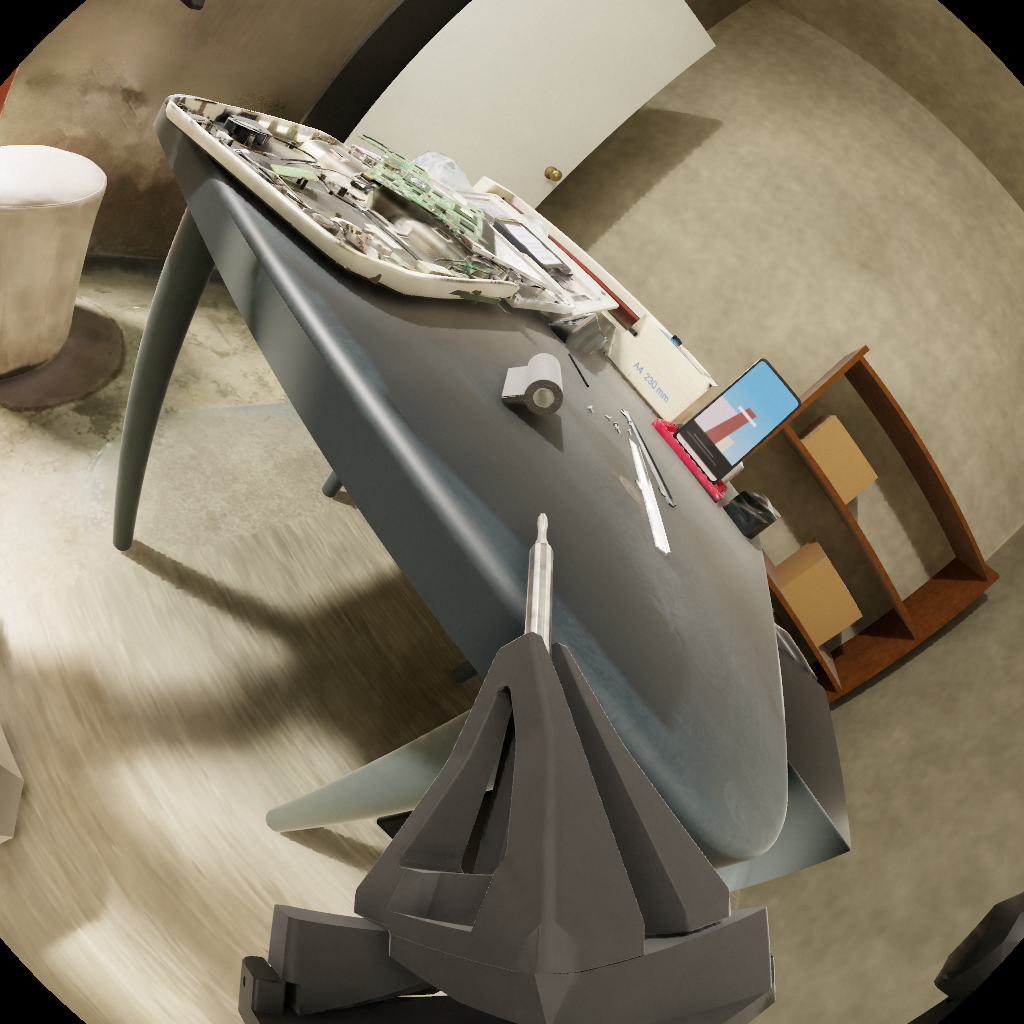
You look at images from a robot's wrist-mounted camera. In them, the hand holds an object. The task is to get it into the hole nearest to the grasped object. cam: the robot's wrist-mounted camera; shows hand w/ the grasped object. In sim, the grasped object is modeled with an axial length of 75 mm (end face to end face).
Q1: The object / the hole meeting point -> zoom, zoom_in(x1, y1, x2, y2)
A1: zoom_in(420, 340, 680, 600)
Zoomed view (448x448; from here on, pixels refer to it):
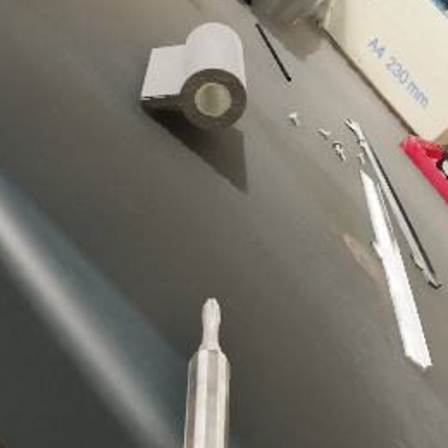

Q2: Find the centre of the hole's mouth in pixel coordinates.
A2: [213, 99]

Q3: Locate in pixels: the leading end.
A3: [211, 300]

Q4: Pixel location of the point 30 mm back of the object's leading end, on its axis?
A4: [206, 436]

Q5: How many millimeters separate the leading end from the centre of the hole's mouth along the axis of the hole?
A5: 87.2 mm

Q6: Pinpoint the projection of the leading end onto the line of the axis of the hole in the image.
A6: [210, 271]

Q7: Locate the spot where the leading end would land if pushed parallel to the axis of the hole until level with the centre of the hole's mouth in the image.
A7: [213, 120]

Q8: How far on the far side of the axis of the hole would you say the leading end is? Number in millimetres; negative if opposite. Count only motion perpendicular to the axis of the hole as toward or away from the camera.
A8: 6.4

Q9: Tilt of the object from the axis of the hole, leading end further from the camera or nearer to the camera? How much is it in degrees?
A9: nearer, 12.3°

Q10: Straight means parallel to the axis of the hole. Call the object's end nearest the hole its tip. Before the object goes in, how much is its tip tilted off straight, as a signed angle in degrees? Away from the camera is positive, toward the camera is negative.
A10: -12.3°
